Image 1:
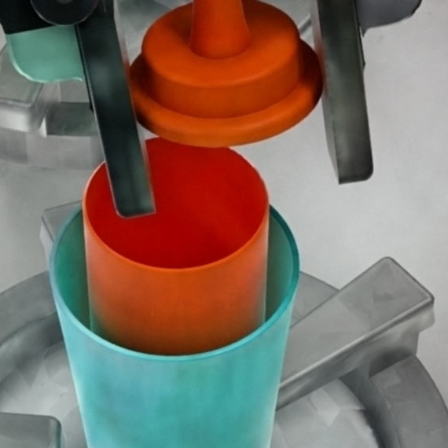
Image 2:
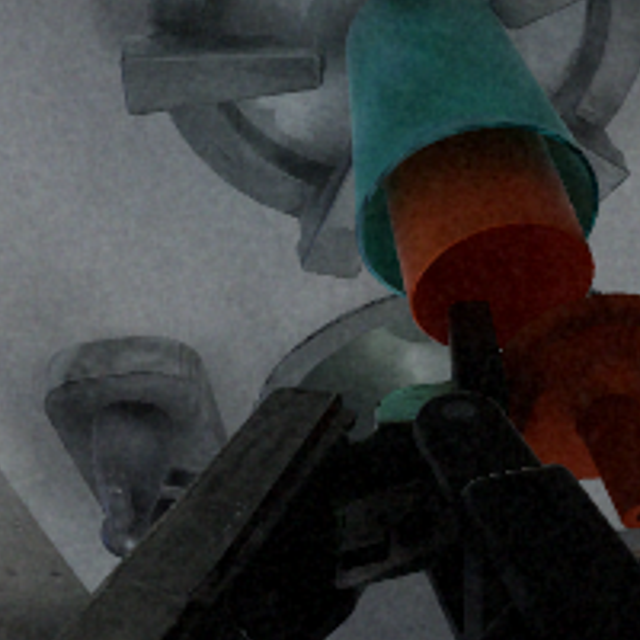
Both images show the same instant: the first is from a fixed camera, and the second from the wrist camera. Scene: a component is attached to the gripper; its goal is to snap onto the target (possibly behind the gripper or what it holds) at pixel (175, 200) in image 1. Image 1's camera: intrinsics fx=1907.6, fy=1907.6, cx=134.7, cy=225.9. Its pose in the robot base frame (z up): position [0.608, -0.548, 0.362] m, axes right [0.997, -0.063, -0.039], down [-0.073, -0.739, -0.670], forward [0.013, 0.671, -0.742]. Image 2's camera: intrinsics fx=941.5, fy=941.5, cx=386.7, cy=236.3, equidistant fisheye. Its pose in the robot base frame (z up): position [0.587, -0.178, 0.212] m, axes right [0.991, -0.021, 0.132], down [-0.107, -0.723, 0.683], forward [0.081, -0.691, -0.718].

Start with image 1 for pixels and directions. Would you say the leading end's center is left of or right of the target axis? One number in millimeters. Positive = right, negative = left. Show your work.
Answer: Leading end at x=224, y=88, target at x=175, y=200
Gap along the axis ≈ 24.5 mm
Pushed straight on, it lands at x=224, y=182
Its miss has a component of 49.4 px right
Scale that way ≈ 5.3 px/mm
Offset = 49.4 / 5.3 = 9.3 mm
Final answer: 9.3
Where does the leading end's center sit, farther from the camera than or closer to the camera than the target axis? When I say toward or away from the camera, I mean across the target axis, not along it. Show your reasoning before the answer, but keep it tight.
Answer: Image 1: leading end at x=224, y=88, target at x=175, y=200
Image 2: leading end at x=593, y=376, target at x=504, y=291
Let g be the gap along the axis, d the offset away from image 1's camera, and s the offset to the right in image 1
s ≈ 9.3 mm
In image 1 it looks 19.7 mm out along the axis: 0.68 g + 0.73 d - 0.01 s = 19.7
In image 2 it looks 17.8 mm out along the axis: 0.76 g - 0.62 d + 0.22 s = 17.8
Solving: g = 24.3 mm, d = 4.4 mm
Final answer: Farther
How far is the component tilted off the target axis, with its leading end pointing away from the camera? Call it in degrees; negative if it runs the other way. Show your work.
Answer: Leading end at x=224, y=88
10 mm back along its center line: x=220, y=42
If it were straight, that would be at x=224, y=47
The difference has a component of 5.9 px farther from the camera
At about 3.85 px/mm, that's 5.9 / 3.85 = 1.5 mm
Its back end leans asin(1.5 / 10) = 9° that way, so its leading end points closer to the camera
Final answer: -9
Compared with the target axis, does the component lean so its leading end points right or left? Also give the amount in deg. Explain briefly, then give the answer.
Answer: Leading end at x=224, y=88
10 mm back along its center line: x=220, y=42
If it were straight, that would be at x=224, y=47
The difference has a component of 3.4 px left
At about 5.67 px/mm, that's 3.4 / 5.67 = 0.6 mm
Its back end leans asin(0.6 / 10) = 3° that way, so its leading end points right
Final answer: Right, 3°
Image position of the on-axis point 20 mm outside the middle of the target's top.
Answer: x=173, y=124
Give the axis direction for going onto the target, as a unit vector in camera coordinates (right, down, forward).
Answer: [0.04, 0.67, 0.74]
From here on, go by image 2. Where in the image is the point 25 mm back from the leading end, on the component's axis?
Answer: x=633, y=490
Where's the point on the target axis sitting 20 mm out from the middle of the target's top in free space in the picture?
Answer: x=529, y=377
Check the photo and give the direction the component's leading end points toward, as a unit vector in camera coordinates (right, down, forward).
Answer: [-0.08, -0.57, 0.82]
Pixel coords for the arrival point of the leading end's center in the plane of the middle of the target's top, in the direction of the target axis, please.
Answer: x=556, y=271
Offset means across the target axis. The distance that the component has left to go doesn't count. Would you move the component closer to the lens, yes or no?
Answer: No
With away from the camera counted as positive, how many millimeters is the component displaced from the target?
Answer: -0.7 mm
